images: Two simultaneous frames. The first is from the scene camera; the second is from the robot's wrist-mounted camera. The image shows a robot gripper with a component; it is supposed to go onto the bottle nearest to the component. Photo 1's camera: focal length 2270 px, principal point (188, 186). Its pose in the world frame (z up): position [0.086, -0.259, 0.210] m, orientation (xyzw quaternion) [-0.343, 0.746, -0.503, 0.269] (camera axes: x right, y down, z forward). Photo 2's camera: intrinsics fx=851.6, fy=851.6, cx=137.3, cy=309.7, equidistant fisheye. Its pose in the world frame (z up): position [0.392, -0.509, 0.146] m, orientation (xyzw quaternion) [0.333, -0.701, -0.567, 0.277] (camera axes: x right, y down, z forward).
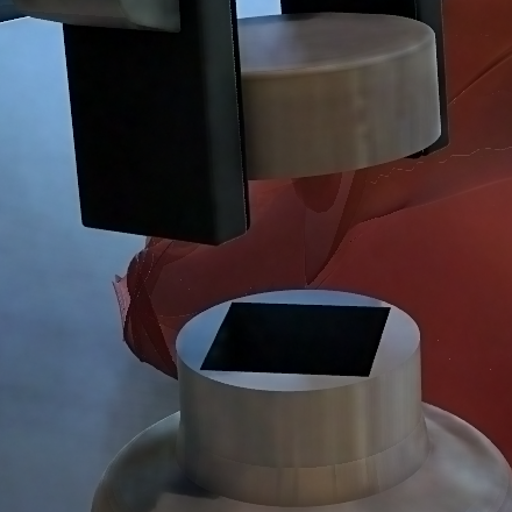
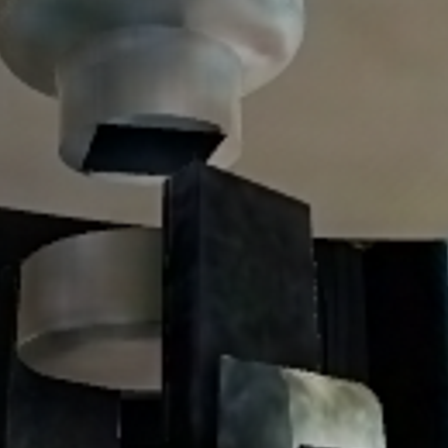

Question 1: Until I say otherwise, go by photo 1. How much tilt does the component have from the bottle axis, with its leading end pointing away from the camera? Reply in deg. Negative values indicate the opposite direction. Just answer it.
-6
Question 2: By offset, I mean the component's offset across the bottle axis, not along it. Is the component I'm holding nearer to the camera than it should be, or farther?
It's farther than it should be.
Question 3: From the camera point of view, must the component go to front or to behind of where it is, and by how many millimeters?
To front, 7.3 mm
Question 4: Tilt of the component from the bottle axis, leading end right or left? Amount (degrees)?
Right, 2 deg
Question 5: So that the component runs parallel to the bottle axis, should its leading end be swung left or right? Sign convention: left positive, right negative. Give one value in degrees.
2
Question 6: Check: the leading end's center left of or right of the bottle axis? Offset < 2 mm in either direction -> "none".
none
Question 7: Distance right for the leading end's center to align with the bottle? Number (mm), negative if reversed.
0.6
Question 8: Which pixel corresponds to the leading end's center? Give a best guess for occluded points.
(284, 141)
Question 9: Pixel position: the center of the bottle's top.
(297, 337)
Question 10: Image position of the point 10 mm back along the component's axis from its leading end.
(278, 63)
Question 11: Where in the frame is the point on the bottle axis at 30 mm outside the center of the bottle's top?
(287, 113)
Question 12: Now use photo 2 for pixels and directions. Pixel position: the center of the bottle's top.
(150, 152)
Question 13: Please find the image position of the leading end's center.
(150, 280)
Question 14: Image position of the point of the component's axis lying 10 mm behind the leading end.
(149, 343)
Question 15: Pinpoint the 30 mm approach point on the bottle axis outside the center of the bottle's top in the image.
(153, 328)
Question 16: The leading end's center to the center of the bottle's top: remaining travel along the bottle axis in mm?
23.8 mm
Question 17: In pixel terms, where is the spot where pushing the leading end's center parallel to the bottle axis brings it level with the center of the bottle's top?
(148, 135)
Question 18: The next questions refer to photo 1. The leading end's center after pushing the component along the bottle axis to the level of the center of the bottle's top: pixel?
(292, 314)
